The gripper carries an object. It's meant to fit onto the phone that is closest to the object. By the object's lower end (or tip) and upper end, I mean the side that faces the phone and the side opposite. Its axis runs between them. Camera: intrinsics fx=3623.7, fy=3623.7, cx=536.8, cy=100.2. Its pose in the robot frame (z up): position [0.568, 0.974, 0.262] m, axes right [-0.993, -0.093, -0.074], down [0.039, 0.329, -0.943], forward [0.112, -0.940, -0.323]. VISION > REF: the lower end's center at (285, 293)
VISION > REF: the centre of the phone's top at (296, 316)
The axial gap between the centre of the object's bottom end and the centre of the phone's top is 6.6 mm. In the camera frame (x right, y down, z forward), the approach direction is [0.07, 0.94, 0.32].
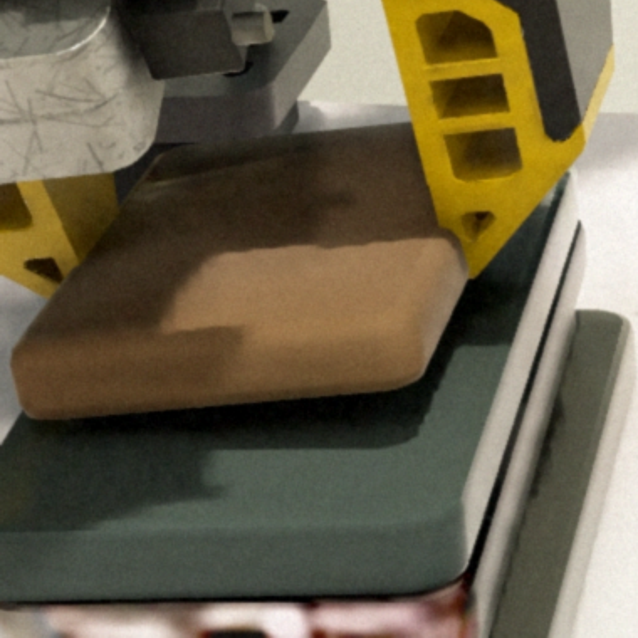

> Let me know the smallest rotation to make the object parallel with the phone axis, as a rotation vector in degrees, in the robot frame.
[-1, -5, 0]

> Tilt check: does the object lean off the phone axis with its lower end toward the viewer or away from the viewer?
toward

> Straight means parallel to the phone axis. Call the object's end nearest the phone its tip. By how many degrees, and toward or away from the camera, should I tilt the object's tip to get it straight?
2 degrees, away from the camera.

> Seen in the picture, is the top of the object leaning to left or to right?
left

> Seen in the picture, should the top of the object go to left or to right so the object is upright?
right

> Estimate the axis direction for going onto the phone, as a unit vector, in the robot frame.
[0.00, 0.00, -1.00]

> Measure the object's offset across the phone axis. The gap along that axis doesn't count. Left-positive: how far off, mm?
1 mm

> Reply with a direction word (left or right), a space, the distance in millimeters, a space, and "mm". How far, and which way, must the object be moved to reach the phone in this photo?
right 1 mm

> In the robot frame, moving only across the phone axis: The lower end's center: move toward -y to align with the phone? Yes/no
yes

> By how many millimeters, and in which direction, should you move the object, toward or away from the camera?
6 mm away from the camera

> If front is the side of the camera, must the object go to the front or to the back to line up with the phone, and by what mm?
To the back, 6 mm.

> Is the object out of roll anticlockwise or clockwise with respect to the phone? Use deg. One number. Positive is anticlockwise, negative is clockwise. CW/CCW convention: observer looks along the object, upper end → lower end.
-1
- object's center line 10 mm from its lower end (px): (274, 234)
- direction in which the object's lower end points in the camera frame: [0.16, 0.94, 0.29]
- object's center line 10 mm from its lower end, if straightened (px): (279, 234)
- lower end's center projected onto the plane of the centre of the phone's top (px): (289, 331)
